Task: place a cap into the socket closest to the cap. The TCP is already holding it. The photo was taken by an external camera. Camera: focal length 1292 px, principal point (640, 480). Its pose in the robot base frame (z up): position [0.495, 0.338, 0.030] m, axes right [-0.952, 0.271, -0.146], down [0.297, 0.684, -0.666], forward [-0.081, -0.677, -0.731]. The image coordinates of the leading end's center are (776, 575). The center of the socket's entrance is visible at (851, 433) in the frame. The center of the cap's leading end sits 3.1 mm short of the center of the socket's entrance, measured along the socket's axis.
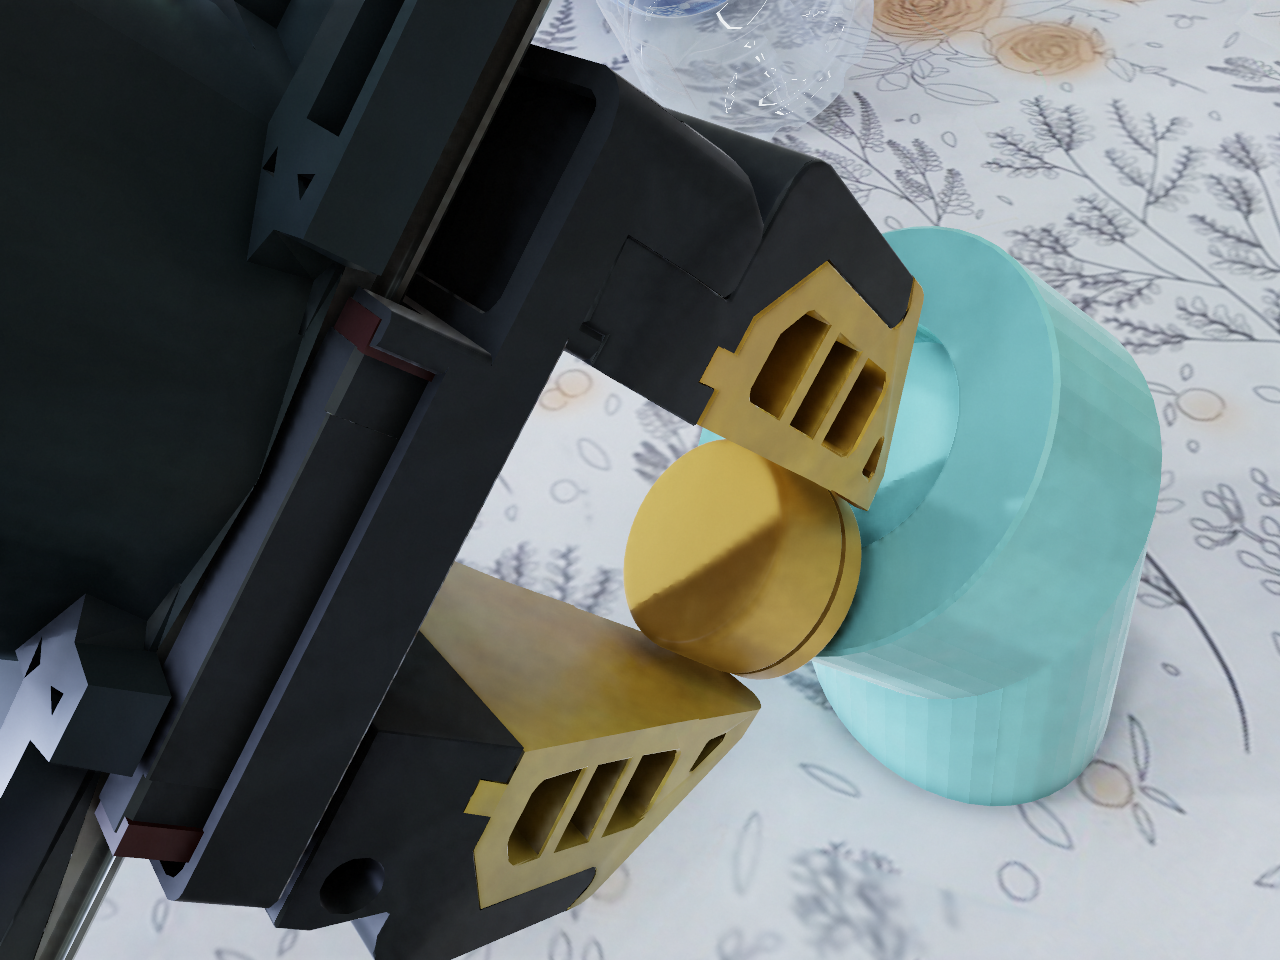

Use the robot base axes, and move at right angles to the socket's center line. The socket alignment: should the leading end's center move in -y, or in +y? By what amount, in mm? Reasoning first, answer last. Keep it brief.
Move down in the image ≈ -22.6 mm, along [0.67, 0.47, -0.57]
Move away from the camera ≈ 2.0 mm, along [0.36, -0.88, -0.30]
y: -22.6 × 0.47 + 2.0 × -0.88 = -12.4 mm
Answer: 12.4 mm -y
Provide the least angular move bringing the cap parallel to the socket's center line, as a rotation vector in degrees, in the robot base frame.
[0, 1, 0]
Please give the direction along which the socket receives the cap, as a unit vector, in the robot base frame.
[-0.64, 0.00, -0.77]
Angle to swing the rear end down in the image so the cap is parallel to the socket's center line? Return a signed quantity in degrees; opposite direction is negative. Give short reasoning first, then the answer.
Leading end at (776, 575)
10 mm back along its center line: (728, 554)
If it were straight, that would be at (727, 555)
The difference has a component of 1.4 px up in the image
At about 7.41 px/mm, that's 1.4 / 7.41 = 0.2 mm
Its rear end leans asin(0.2 / 10) = 1° that way, so its leading end points down in the image
Answer: 1
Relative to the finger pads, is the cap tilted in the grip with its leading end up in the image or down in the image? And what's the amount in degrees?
2° down
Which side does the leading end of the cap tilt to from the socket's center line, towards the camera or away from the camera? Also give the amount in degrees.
1° away
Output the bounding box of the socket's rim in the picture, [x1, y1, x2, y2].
[757, 316, 959, 553]
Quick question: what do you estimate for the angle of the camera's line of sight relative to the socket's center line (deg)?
45
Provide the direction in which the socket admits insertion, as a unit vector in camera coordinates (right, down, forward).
[0.72, 0.32, 0.61]
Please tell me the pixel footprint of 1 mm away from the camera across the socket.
5.1
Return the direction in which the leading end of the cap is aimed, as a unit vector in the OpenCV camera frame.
[0.71, 0.33, 0.62]
